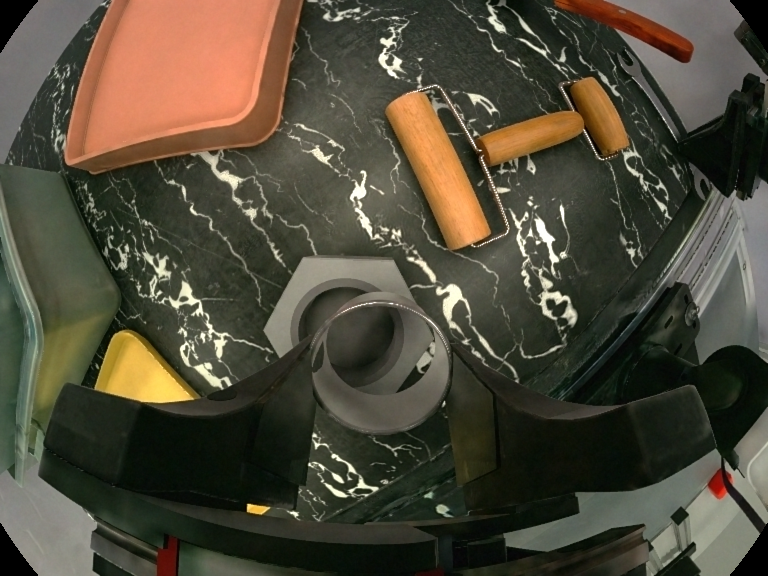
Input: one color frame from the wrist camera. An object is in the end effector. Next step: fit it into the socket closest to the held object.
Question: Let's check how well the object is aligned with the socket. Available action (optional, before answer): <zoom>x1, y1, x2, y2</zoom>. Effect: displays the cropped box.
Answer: <zoom>220, 230, 480, 490</zoom>
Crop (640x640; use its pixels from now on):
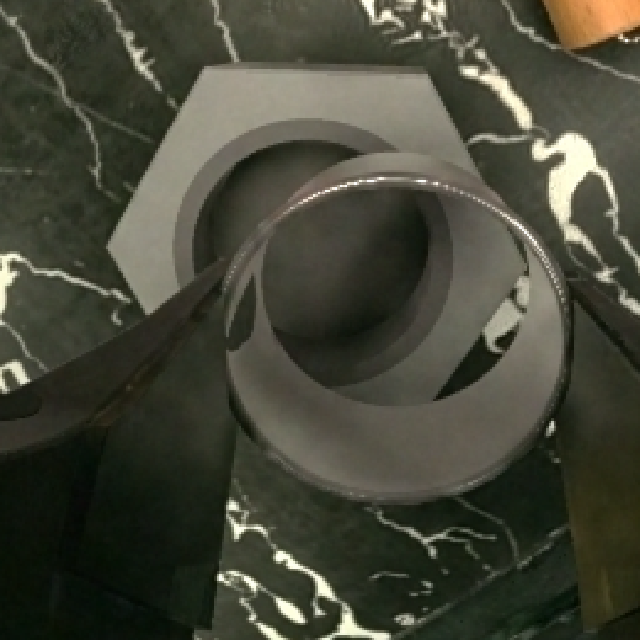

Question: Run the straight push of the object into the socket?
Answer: No. Shift the object 19.9 mm left and 7.1 mm farther from the camera. Then push it straight in.

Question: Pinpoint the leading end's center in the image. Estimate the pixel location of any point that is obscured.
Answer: [395, 287]

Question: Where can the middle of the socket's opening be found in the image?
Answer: [310, 260]

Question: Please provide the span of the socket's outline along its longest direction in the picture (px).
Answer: 242 px

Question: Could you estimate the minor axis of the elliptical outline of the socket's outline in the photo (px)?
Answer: 227 px

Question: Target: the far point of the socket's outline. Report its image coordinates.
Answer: [288, 367]

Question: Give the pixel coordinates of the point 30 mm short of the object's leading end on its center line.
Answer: [394, 344]

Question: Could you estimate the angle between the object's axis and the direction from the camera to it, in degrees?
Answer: 18.9°

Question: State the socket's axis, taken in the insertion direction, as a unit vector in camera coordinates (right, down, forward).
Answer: [0.00, -0.14, 0.99]

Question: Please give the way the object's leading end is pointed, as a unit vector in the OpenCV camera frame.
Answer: [-0.01, -0.14, 0.99]

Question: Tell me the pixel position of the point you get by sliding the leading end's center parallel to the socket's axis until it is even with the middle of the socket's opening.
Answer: [396, 251]

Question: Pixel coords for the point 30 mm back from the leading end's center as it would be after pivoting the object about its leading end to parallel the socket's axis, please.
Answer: [393, 344]
